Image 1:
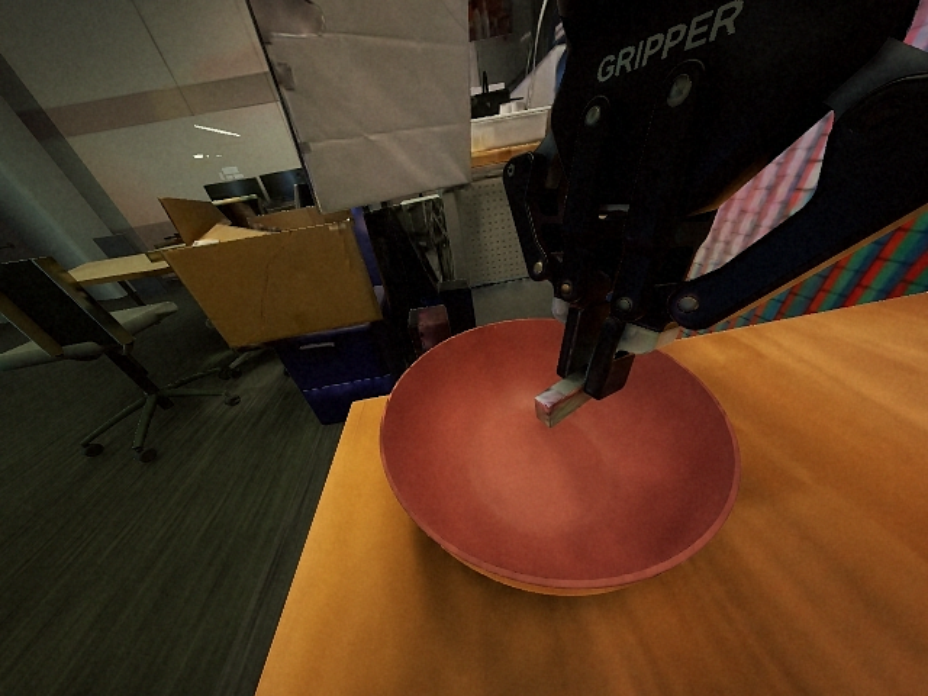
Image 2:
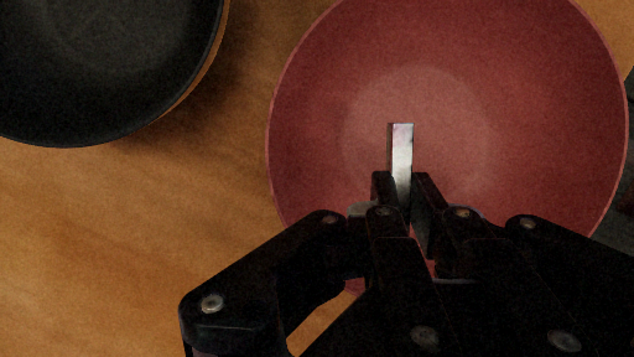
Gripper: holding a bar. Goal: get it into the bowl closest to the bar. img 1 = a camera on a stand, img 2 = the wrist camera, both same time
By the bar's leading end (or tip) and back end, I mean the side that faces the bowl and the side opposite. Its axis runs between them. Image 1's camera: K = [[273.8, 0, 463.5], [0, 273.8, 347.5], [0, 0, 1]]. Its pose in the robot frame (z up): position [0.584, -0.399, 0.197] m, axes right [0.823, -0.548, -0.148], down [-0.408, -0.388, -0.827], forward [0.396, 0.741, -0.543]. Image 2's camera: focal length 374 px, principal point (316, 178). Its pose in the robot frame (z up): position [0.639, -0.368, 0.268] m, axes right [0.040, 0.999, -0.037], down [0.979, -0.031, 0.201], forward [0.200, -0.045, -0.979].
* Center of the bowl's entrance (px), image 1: (531, 391)
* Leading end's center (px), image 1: (585, 392)
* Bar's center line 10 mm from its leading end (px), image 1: (585, 377)
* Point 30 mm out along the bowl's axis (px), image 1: (531, 346)
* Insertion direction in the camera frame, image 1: [0.15, 0.83, 0.54]
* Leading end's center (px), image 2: (394, 184)
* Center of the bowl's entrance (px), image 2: (442, 153)
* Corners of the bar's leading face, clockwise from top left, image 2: (386, 122), (407, 122), (402, 244), (383, 244)
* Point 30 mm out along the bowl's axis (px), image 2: (464, 163)
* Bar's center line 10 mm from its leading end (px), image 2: (399, 188)
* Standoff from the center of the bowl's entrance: 6.9 mm
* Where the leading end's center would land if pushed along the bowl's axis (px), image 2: (392, 181)
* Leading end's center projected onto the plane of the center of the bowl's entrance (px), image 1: (584, 402)
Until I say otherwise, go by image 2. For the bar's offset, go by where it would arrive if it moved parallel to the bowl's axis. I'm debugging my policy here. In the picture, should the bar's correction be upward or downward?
Upward
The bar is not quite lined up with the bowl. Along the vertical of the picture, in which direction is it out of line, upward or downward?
Downward
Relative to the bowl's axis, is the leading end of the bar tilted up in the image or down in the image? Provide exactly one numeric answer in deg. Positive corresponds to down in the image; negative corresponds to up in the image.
3
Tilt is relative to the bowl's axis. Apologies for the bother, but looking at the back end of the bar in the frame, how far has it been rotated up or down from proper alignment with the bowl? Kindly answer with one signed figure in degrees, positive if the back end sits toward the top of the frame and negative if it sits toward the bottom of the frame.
+3°
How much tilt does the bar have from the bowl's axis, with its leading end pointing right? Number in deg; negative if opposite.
-2
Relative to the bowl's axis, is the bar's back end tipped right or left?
Right
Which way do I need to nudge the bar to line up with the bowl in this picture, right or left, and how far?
Right, 23.0 mm
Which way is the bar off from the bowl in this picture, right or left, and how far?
Left, 23.0 mm
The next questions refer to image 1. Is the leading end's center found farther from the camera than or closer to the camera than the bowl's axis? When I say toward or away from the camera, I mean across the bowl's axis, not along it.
Closer
